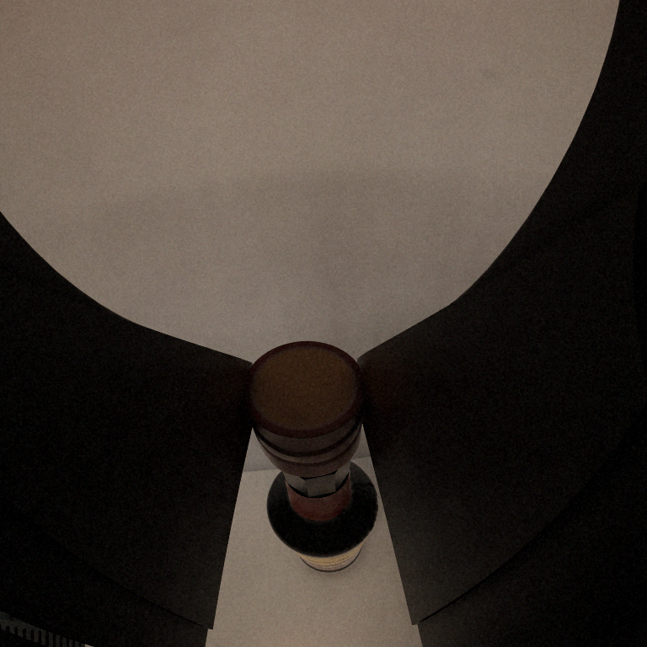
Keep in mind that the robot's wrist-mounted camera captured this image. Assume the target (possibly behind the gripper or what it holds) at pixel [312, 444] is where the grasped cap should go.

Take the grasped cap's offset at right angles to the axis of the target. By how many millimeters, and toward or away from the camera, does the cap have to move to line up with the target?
2.6 mm away from the camera.

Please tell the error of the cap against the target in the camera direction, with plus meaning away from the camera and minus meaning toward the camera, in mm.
-2.6 mm

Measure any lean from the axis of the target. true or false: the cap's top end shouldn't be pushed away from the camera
true

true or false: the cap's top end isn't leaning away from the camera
false

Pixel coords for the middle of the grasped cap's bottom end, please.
(309, 432)

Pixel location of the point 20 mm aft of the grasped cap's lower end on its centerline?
(304, 394)

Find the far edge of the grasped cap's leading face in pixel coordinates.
(303, 392)

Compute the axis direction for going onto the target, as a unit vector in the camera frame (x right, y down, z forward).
[0.04, 0.72, 0.69]

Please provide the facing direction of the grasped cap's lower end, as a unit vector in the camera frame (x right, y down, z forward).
[0.04, 0.76, 0.65]

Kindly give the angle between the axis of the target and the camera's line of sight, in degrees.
25.7 degrees

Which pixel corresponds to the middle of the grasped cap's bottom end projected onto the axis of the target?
(309, 425)

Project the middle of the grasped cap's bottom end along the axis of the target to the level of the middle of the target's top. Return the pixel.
(312, 451)
